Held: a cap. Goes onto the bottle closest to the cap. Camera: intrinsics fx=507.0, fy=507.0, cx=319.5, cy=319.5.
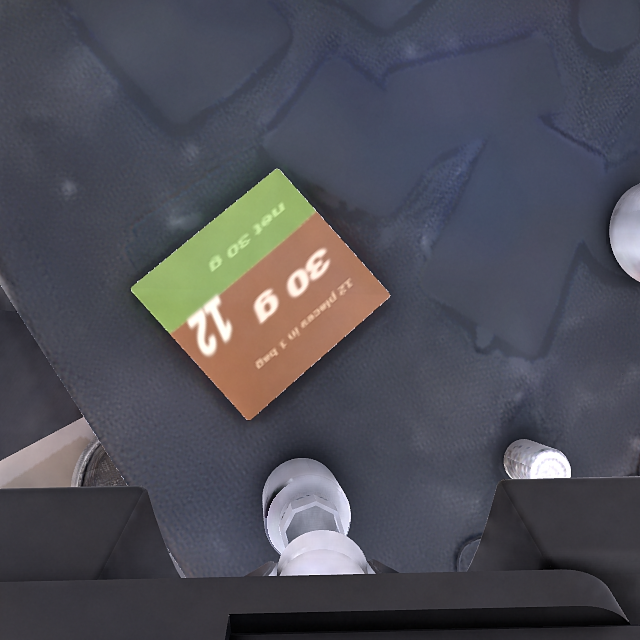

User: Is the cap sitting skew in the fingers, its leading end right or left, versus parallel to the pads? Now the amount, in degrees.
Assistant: Unclear from this view: somewhere between 24° left and 13° right. I'd look again from closer, or from another side.
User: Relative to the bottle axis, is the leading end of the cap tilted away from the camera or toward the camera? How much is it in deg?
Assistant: Toward, 5°
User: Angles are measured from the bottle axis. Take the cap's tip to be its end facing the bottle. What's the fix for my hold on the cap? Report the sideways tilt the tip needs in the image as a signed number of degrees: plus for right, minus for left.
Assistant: -11°
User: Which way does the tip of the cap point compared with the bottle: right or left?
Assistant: Right
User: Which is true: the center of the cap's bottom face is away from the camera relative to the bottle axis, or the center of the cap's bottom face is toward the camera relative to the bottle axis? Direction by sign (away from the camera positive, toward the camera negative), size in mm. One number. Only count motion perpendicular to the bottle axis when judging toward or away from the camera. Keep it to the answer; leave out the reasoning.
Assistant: 3
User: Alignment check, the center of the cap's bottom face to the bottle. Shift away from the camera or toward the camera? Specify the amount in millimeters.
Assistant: Toward, 3 mm
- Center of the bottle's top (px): (313, 534)
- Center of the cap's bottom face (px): (322, 570)
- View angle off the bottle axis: 23°
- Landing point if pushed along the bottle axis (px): (313, 543)
